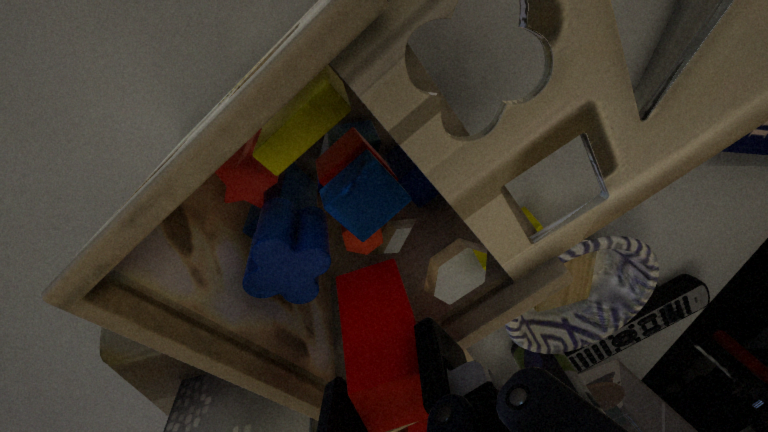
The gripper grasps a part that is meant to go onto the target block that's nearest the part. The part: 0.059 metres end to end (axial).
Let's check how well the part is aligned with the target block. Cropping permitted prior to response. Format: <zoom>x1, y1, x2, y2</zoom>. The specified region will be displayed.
<zoom>170, 82, 520, 432</zoom>
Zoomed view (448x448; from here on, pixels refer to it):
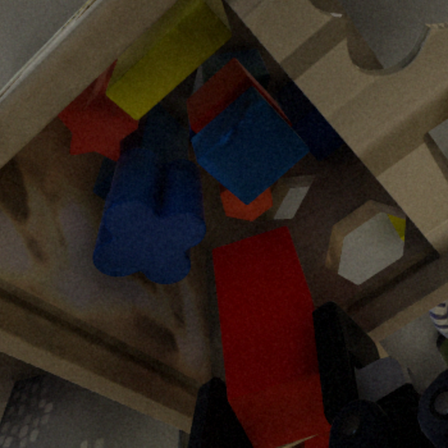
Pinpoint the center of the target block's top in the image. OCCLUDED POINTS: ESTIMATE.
(247,200)
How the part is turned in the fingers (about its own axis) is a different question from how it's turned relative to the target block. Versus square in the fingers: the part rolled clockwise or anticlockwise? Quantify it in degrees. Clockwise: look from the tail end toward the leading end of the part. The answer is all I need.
25 degrees clockwise
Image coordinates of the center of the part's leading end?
(259,263)
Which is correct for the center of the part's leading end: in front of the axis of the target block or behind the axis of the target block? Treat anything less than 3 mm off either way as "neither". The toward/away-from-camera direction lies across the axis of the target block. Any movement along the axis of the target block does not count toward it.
In front
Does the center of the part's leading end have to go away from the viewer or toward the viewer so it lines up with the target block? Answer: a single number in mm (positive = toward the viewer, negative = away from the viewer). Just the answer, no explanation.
-7.9
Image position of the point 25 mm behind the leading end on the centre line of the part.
(270,315)
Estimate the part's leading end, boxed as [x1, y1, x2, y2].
[210, 223, 302, 300]
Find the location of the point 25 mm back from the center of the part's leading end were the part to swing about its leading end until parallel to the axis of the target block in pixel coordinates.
(269,316)
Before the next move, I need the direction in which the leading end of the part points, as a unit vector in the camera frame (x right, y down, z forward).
[-0.18, -0.52, 0.84]
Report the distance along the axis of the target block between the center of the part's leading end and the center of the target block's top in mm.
52.0 mm
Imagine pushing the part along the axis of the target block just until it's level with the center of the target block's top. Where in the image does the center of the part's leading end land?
(243,187)
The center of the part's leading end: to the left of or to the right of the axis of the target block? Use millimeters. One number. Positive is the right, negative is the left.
-0.4
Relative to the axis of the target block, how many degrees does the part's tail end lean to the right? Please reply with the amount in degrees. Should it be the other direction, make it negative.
1
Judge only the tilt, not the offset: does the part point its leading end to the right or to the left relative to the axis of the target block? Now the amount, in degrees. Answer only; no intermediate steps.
1 degree left
